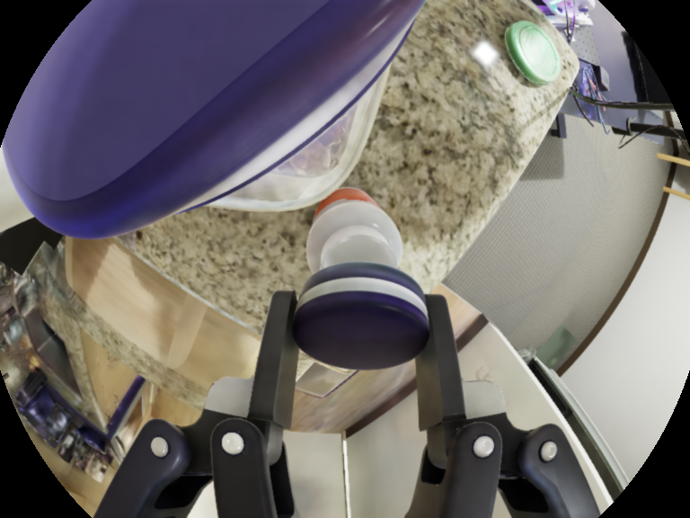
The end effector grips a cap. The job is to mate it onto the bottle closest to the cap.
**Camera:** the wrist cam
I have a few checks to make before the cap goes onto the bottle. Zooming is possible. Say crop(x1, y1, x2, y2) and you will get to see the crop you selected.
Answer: crop(270, 130, 490, 350)
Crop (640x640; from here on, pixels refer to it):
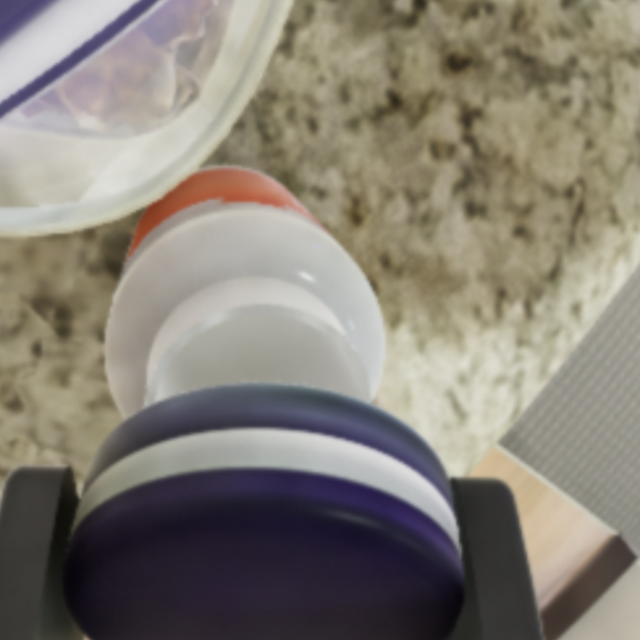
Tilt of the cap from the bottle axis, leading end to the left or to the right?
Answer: Right
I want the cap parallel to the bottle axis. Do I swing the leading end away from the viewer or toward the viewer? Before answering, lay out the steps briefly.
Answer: Leading end at (267, 510)
10 mm back along its center line: (263, 589)
If it were straight, that would be at (278, 566)
The difference has a component of 24.0 px away from the viewer
At about 7.67 px/mm, that's 24.0 / 7.67 = 3.1 mm
Its back end leans asin(3.1 / 10) = 18° that way, so its leading end points toward the viewer
Final answer: Away
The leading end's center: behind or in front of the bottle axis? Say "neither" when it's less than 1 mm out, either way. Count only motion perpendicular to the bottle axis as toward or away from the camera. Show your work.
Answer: Leading end at (267, 510), bottle at (259, 414)
Gap along the axis ≈ 30.3 mm
Pushed straight on, it lands at (244, 395)
Its miss has a component of 20.8 px toward the viewer
Scale that way ≈ 6.12 px/mm
Offset = 20.8 / 6.12 = 3.4 mm
Final answer: In front
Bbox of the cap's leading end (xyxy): [87, 378, 450, 599]
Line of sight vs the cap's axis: 54 deg
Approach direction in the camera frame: [-0.05, -0.39, 0.92]
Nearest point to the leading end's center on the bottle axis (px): (286, 532)
